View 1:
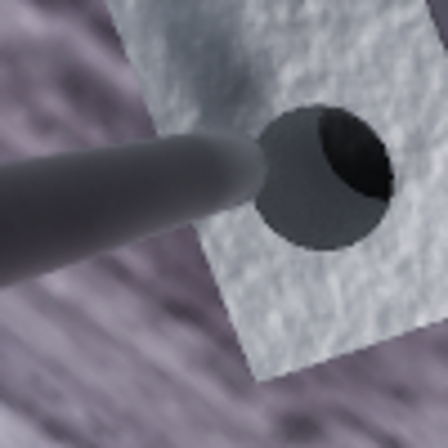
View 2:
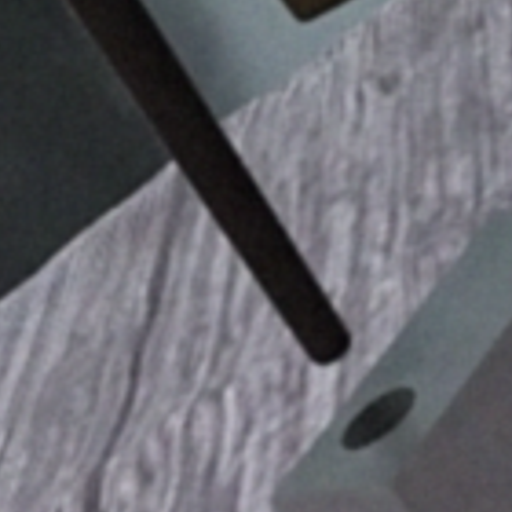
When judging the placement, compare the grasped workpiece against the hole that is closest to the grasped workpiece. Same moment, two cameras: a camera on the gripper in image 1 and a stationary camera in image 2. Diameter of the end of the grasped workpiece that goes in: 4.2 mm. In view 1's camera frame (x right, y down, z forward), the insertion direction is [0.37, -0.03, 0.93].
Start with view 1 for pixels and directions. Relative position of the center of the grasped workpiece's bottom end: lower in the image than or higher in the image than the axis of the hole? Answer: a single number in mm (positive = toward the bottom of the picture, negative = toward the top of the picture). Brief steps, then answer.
Leading end at [231, 166], hole at [320, 177]
Gap along the axis ≈ 5.0 mm
Pushed straight in, it lands at [254, 151]
Its miss has a component of 22.6 px toward the top of the picture
Scale that way ≈ 20.77 px/mm
Offset = 22.6 / 20.77 = 1.1 mm
Answer: -1.1
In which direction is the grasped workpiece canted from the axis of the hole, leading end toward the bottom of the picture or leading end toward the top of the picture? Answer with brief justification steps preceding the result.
Leading end at [231, 166]
30 mm back along its center line: [67, 207]
If it were straight, that would be at [70, 267]
The difference has a component of 59.4 px toward the top of the picture
At about 23.86 px/mm, that's 59.4 / 23.86 = 2.5 mm
Its tail end leans asin(2.5 / 30) = 5° that way, so its leading end points toward the bottom of the picture
Answer: Down
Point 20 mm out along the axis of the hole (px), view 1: [226, 242]
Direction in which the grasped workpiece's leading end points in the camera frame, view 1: [0.37, 0.05, 0.93]
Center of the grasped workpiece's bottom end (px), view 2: [335, 355]
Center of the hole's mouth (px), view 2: [378, 418]
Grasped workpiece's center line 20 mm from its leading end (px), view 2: [194, 139]
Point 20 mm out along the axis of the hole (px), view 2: [221, 218]
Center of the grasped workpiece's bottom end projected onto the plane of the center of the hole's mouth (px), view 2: [372, 402]
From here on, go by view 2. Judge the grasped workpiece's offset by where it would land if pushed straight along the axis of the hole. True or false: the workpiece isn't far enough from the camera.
False
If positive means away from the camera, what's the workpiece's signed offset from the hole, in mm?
+3.3 mm
